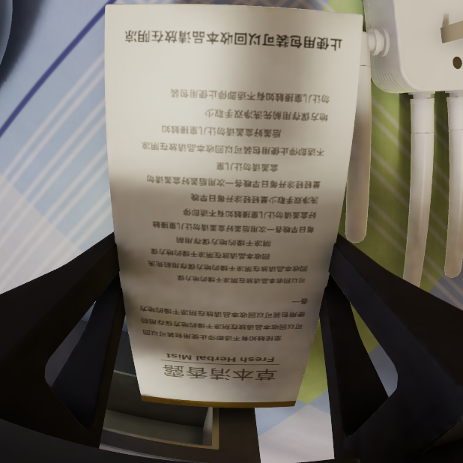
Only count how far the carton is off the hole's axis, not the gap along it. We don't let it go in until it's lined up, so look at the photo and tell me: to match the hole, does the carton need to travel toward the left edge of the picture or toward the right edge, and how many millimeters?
Toward the left edge, 31 mm
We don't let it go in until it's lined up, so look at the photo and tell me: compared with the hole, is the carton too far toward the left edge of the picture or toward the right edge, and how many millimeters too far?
Toward the right edge, 31 mm
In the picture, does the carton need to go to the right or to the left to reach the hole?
It needs to go to the left.
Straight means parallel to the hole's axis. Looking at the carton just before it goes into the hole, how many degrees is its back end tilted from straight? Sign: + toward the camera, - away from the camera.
+11°
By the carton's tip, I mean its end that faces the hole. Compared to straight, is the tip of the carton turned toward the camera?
No
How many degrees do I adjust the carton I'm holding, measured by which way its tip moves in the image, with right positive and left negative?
-8°
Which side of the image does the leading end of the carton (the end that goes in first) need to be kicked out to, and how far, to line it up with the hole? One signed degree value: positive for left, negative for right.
8°
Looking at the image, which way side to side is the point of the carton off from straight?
Right
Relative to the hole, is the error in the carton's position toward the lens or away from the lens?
Away from the lens
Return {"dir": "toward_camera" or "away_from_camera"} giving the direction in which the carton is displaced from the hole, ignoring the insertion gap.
{"dir": "away_from_camera"}
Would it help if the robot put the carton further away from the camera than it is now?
No
